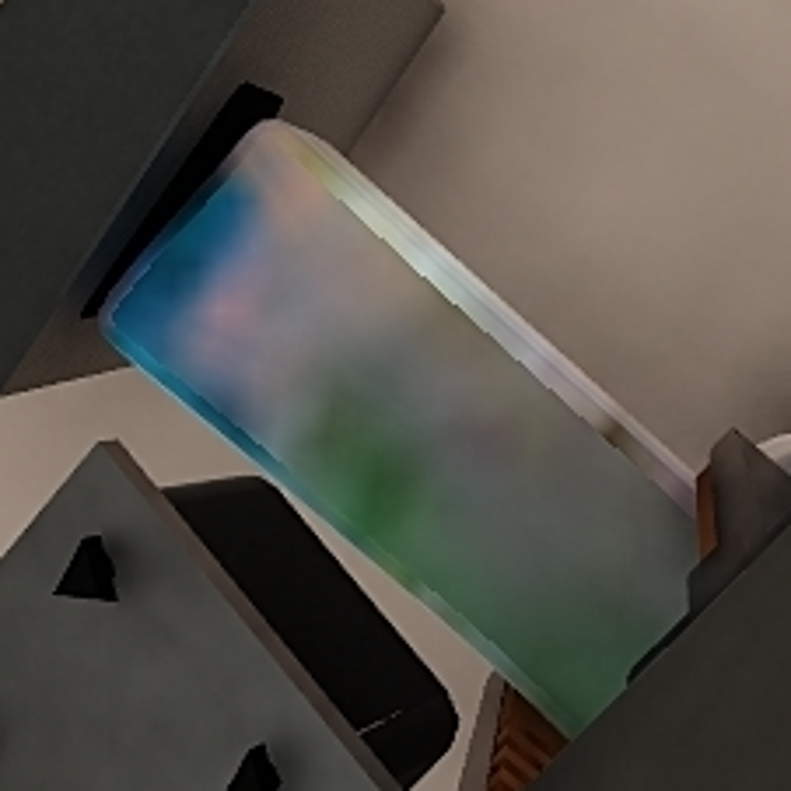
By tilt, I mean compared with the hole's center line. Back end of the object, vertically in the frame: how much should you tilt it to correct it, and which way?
6°, up
